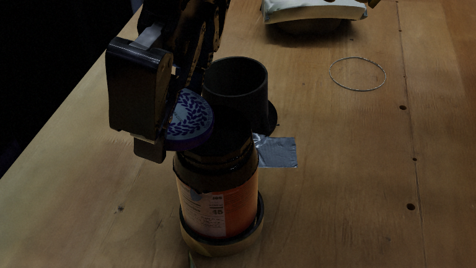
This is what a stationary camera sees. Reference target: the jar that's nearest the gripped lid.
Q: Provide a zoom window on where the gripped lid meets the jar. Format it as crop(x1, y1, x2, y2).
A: crop(50, 28, 290, 268)
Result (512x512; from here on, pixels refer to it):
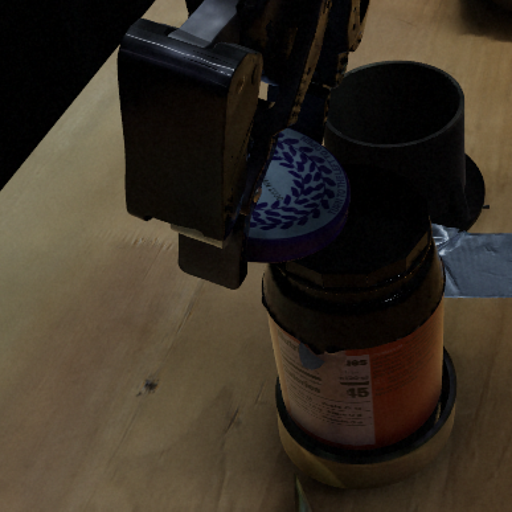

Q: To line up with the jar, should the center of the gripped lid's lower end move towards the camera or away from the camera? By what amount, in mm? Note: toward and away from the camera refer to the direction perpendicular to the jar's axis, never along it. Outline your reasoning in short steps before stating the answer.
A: Leading end at (255, 195), jar at (348, 215)
Gap along the axis ≈ 15.8 mm
Pushed straight on, it lands at (261, 227)
Its miss has a component of 0.6 px towards the camera
Scale that way ≈ 1.89 px/mm
Offset = 0.6 / 1.89 = 0.3 mm
Answer: away, 0.3 mm

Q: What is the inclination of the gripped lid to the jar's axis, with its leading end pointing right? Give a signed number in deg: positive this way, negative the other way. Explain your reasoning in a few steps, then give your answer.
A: Leading end at (255, 195)
10 mm back along its center line: (259, 174)
If it were straight, that would be at (251, 174)
The difference has a component of 7.4 px right
At about 2.94 px/mm, that's 7.4 / 2.94 = 2.5 mm
Its tail end leans asin(2.5 / 10) = 14° that way, so its leading end points left
Answer: -14
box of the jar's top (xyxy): [269, 164, 428, 274]
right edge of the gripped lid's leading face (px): (347, 201)
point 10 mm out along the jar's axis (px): (347, 195)
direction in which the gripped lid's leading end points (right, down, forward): [-0.24, 0.72, 0.66]
